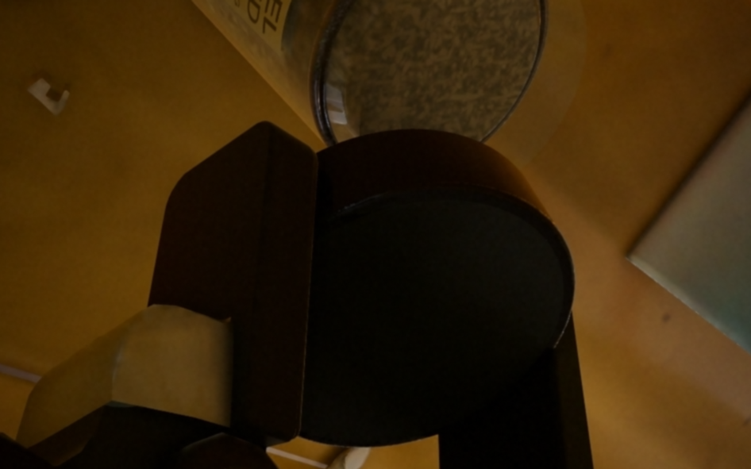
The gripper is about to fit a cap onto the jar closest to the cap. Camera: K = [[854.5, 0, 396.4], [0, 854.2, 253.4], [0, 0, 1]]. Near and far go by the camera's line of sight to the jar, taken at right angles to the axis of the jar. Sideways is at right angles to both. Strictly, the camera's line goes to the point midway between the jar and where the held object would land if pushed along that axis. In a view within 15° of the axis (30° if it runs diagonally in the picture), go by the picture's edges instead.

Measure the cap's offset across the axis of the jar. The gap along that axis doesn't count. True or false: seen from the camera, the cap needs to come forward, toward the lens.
False
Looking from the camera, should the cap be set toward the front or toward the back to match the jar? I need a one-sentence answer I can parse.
It should be set toward the back.
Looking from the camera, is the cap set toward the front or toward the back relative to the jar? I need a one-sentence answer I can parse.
It is set toward the front.
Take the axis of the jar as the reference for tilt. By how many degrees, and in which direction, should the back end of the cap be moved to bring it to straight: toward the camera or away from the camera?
12°, away from the camera
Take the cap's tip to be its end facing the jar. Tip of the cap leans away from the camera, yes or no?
Yes
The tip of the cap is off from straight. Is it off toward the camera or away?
away
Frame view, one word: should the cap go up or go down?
up
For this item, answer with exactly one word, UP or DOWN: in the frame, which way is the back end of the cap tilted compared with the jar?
DOWN
